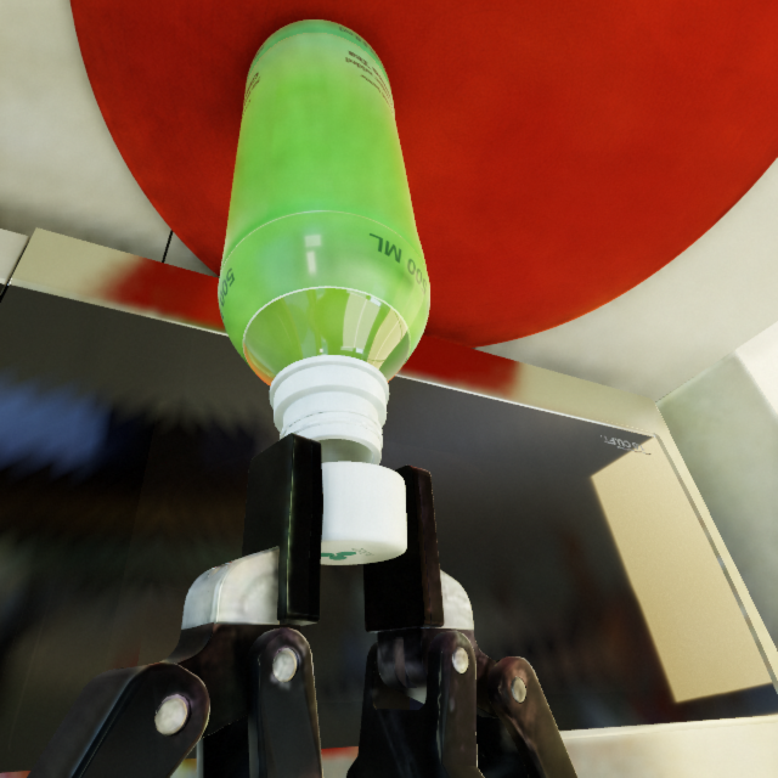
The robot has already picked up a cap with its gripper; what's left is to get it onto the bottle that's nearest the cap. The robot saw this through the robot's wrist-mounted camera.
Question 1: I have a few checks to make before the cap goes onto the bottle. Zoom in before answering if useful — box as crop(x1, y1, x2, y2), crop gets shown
crop(220, 400, 430, 610)
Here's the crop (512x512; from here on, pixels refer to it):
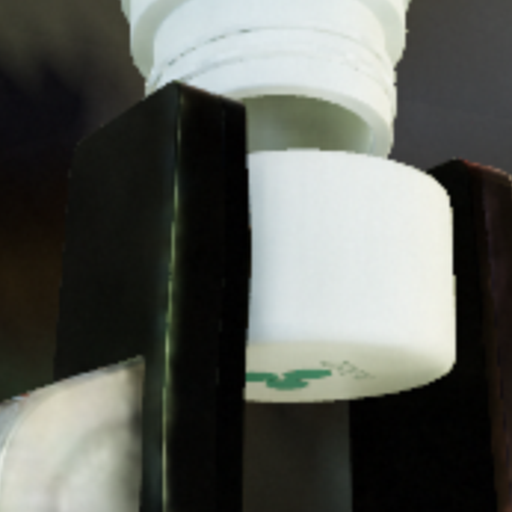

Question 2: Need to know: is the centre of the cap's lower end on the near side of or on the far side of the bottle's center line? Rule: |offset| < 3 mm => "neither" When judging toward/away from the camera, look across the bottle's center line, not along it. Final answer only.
neither

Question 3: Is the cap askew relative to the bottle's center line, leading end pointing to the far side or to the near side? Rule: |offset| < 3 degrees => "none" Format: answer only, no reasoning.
Near side

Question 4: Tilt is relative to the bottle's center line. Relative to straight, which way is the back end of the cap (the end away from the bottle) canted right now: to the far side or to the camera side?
Far side
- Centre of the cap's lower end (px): x=301, y=198
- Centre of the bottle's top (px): x=273, y=149
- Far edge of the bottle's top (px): x=276, y=206
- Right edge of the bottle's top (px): x=394, y=143
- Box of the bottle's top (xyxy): [149, 83, 392, 206]
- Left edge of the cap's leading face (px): x=150, y=199
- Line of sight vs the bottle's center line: 60 degrees
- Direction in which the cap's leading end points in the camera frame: [-0.03, -0.88, 0.47]
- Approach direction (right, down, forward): [-0.09, -0.79, 0.61]
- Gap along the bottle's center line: 6 mm
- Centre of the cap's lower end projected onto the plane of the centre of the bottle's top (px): x=298, y=147
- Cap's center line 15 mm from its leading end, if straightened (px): x=308, y=341
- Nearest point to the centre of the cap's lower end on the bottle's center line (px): x=275, y=200
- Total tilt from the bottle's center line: 10 degrees
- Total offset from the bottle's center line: 3 mm
